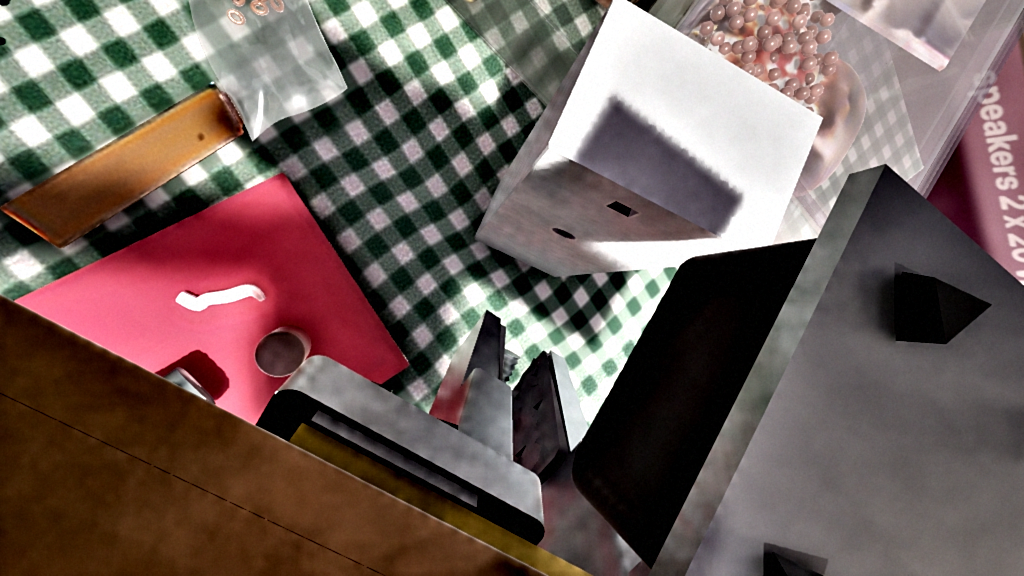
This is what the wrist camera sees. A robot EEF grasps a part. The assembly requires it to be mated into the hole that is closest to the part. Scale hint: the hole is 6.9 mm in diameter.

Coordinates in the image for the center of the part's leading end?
(509, 352)
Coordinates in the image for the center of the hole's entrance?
(563, 233)
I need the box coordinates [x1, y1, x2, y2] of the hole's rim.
[551, 227, 575, 239]
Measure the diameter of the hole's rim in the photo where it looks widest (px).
26
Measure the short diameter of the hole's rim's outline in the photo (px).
6
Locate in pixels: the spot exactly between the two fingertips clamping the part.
(508, 358)
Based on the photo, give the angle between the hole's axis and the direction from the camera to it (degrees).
77.1
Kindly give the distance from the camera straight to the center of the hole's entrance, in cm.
11.9 cm
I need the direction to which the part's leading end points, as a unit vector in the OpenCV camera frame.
[0.45, -0.89, -0.06]
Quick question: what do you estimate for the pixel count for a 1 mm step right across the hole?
3.8
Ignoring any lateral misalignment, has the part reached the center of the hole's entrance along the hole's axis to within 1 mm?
no
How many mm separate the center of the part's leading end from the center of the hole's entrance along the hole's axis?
34.0 mm
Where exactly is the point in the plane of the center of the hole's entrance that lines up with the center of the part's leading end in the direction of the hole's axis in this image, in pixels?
(563, 231)
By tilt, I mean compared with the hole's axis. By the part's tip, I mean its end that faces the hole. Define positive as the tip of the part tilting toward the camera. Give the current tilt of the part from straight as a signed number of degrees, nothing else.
7.4
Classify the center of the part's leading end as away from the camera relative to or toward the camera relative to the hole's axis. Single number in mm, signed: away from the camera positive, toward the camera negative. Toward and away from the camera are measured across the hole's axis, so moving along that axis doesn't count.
-2.4
